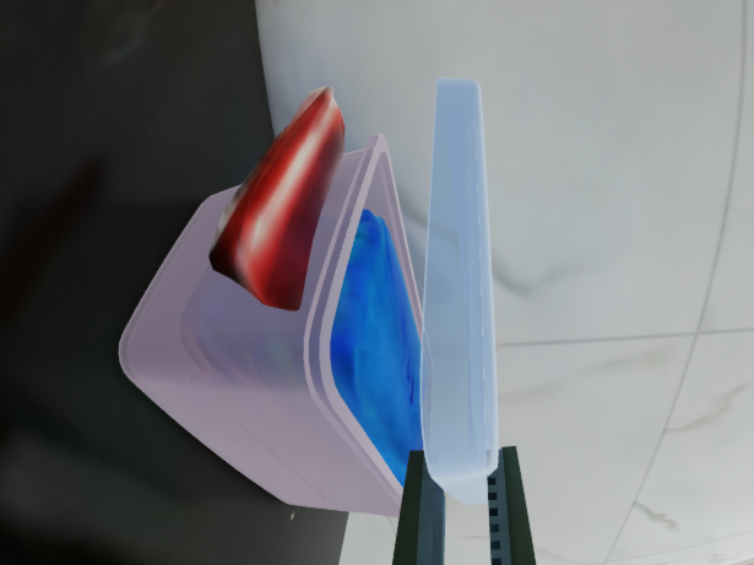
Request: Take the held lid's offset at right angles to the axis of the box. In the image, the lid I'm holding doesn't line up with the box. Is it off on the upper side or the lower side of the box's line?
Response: upper
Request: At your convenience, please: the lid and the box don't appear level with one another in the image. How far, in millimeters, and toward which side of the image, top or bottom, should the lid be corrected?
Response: Toward the bottom, 9 mm
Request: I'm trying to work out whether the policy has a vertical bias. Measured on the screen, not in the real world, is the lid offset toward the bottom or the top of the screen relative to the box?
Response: Top
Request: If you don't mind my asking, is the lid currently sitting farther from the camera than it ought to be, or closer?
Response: closer
